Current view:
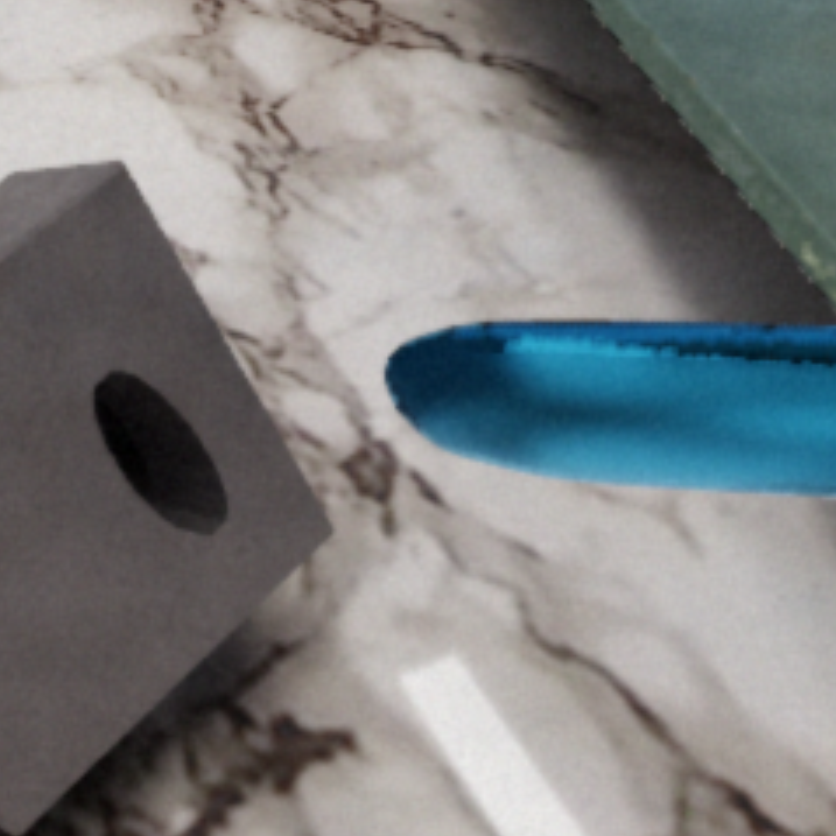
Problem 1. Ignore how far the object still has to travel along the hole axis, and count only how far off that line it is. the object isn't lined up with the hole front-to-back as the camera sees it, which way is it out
back, away from the camera
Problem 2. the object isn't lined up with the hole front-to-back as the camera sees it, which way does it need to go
forward, toward the camera
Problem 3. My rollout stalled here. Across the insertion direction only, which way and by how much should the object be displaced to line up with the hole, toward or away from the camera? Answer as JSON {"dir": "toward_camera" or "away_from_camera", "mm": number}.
{"dir": "toward_camera", "mm": 8}
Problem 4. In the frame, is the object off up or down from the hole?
up
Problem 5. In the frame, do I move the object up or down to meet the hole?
down
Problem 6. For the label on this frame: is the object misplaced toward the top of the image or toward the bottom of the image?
Top
